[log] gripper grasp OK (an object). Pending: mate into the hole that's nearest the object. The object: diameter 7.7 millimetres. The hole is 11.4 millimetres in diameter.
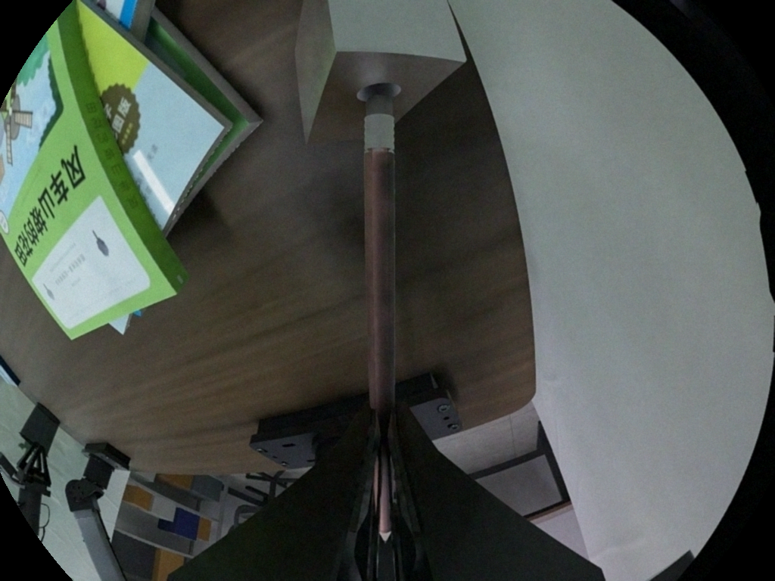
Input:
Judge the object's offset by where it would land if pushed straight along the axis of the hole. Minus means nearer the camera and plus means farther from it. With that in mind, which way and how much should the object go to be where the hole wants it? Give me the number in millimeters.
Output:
-2.2 mm

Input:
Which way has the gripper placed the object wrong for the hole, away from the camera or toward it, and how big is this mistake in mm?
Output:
Away from the camera, 2.2 mm.

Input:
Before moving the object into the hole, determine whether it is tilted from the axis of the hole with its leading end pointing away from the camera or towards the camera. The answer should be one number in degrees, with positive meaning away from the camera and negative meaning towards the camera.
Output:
-1.0

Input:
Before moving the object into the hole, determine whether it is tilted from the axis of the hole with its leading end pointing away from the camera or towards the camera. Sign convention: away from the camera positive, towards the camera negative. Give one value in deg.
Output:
-1.0

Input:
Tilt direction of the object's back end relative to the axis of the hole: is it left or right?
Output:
left

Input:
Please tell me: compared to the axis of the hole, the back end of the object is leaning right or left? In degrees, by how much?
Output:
left, 9.1°

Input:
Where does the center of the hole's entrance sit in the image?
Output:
(378, 92)

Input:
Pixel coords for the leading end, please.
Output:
(379, 98)

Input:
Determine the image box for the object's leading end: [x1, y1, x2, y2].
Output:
[366, 93, 392, 103]

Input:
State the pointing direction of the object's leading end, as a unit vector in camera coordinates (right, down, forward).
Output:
[-0.01, -0.97, -0.24]

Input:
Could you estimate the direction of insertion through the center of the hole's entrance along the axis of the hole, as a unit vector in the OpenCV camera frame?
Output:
[-0.16, -0.96, -0.22]

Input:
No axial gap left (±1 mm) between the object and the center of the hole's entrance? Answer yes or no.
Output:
yes

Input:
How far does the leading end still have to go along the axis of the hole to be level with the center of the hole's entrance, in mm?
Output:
0.7 mm

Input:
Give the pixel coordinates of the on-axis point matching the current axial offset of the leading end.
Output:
(379, 95)

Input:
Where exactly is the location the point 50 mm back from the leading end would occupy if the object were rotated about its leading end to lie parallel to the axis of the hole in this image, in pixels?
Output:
(410, 281)

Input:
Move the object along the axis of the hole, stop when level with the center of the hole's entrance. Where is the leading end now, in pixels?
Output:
(378, 96)
